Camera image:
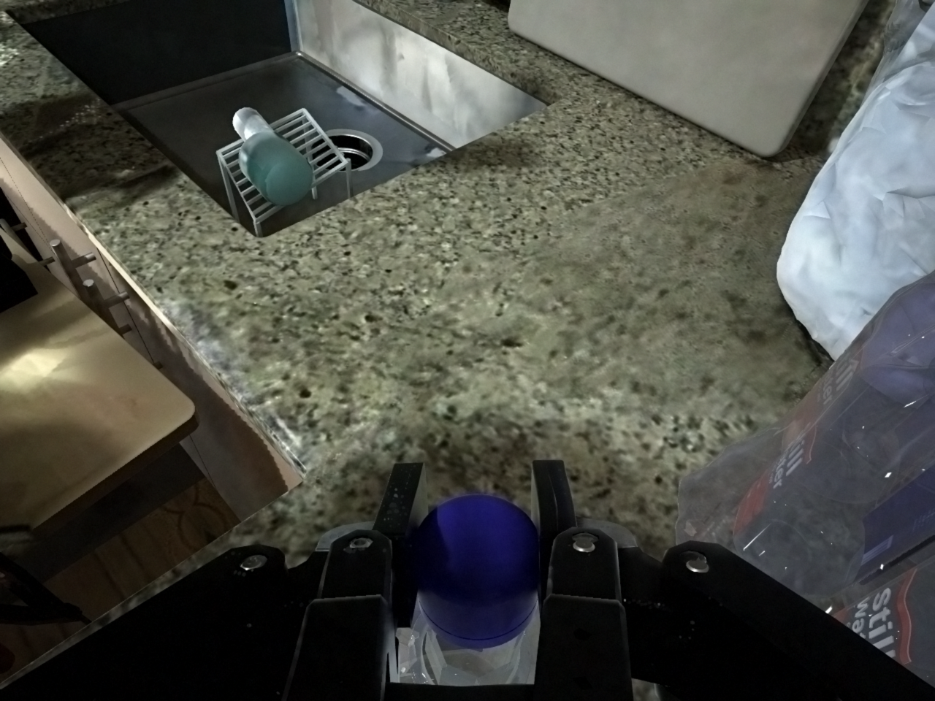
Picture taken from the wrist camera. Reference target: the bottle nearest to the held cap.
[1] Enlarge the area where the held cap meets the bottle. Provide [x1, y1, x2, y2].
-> [380, 461, 620, 701]
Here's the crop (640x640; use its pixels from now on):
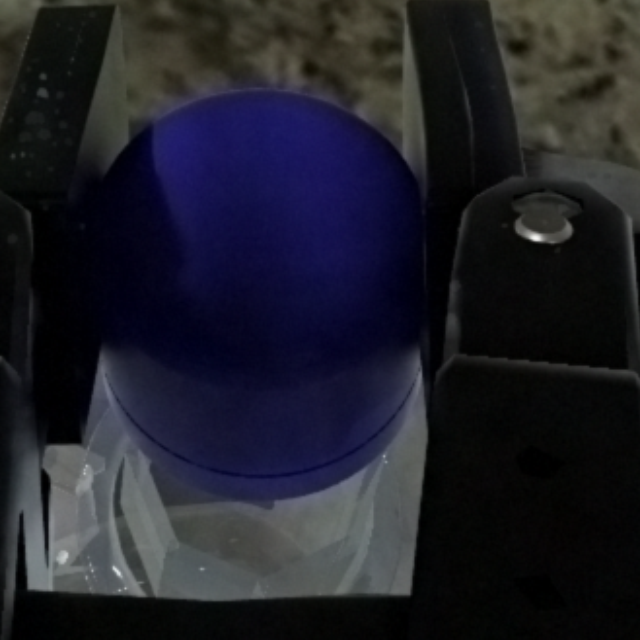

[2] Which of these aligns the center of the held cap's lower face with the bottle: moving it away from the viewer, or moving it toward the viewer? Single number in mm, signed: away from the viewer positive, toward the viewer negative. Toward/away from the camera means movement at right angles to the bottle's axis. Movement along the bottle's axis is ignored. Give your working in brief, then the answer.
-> Bottom at (261, 346), bottle at (257, 449)
Gap along the axis ≈ 5.6 mm
Pushed straight on, it lands at (256, 366)
Its miss has a component of 78.0 px away from the viewer
Scale that way ≈ 11.13 px/mm
Offset = 78.0 / 11.13 = 7.0 mm
So: -7.0

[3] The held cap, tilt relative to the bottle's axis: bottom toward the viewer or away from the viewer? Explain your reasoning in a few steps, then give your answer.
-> Bottom at (261, 346)
20 mm back along its center line: (258, 208)
If it were straight, that would be at (284, 262)
The difference has a component of 46.5 px away from the viewer
At about 11.6 px/mm, that's 46.5 / 11.6 = 4.0 mm
Its upper end leans asin(4.0 / 20) = 12° that way, so its bottom points toward the viewer
So: toward

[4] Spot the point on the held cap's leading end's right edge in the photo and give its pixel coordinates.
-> (420, 383)

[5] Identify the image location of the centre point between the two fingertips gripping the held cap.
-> (264, 104)

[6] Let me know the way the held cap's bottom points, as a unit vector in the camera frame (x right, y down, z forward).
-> [0.02, 0.81, 0.59]
